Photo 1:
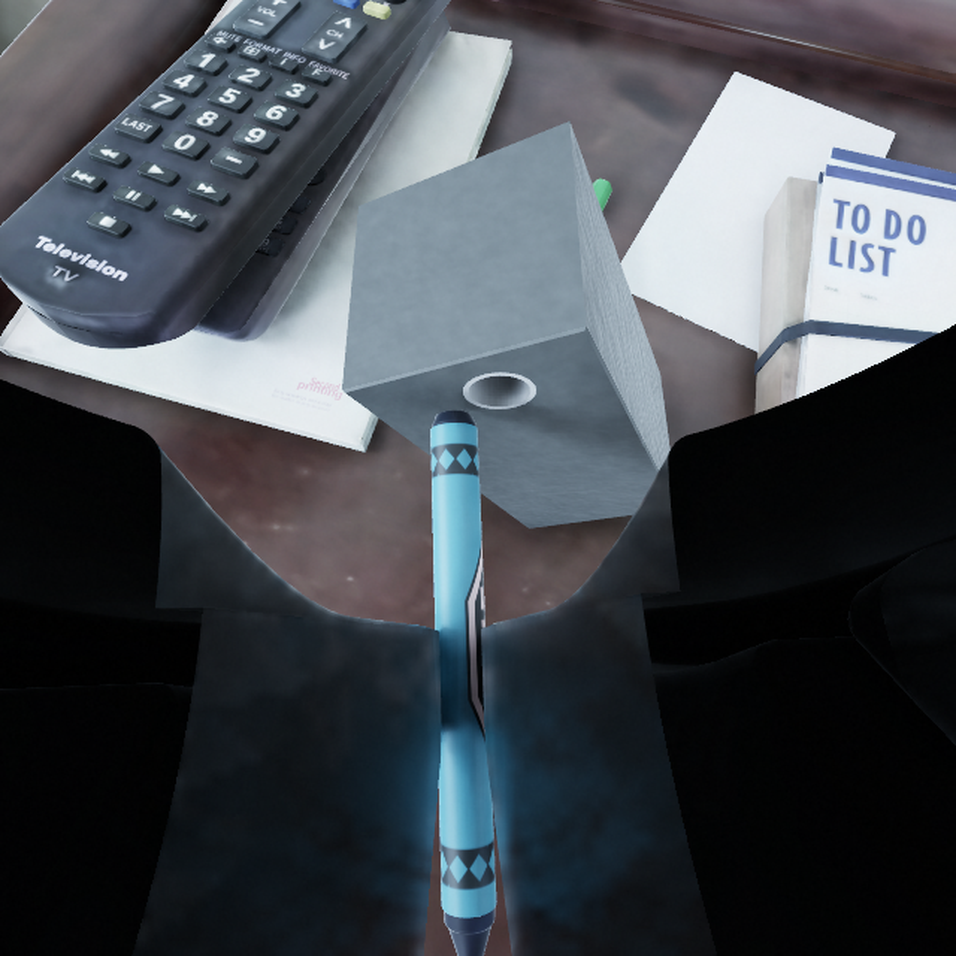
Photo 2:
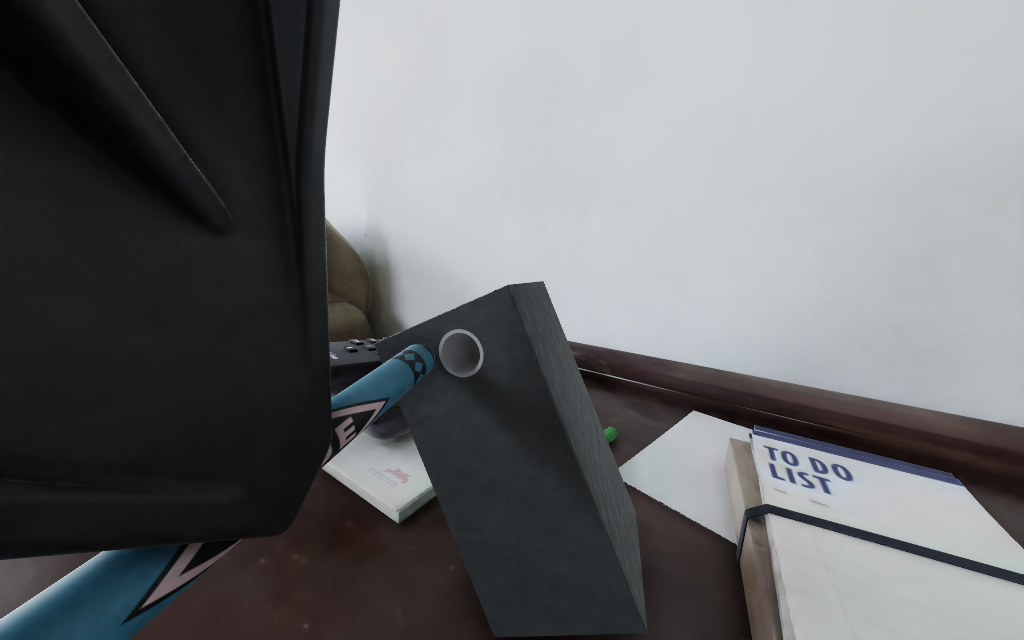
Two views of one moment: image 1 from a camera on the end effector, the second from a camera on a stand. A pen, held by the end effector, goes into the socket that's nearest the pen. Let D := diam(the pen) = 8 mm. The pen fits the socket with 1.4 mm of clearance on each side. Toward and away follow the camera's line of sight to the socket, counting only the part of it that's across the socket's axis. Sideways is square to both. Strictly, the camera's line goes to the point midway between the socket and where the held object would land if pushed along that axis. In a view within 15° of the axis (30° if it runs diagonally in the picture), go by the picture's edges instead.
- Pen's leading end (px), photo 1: (453, 412)
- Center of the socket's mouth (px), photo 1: (499, 391)
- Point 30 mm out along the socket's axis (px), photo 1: (502, 561)
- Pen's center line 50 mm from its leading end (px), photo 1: (463, 722)
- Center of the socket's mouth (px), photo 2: (460, 353)
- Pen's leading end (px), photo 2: (425, 354)
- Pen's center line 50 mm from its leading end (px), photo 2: (194, 533)
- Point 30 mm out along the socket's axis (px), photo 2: (381, 394)
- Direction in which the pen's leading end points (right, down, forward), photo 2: [0.26, -0.30, 0.92]
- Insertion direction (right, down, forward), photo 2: [0.30, -0.14, 0.94]
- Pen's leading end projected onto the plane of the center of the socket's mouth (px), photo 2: (433, 351)
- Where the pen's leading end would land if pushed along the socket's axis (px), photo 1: (453, 392)

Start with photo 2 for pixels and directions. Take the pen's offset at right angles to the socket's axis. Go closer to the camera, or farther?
Closer.

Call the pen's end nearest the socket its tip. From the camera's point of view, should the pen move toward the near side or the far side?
Toward the near side.

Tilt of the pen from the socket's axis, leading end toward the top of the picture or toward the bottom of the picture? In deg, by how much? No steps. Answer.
Up, 9.3 deg

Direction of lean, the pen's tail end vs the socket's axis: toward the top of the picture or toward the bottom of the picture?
Down

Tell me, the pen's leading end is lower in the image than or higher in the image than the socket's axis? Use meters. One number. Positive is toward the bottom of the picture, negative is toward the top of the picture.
-0.004

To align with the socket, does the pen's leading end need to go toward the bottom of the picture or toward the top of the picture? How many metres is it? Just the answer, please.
Down, 0.004 m
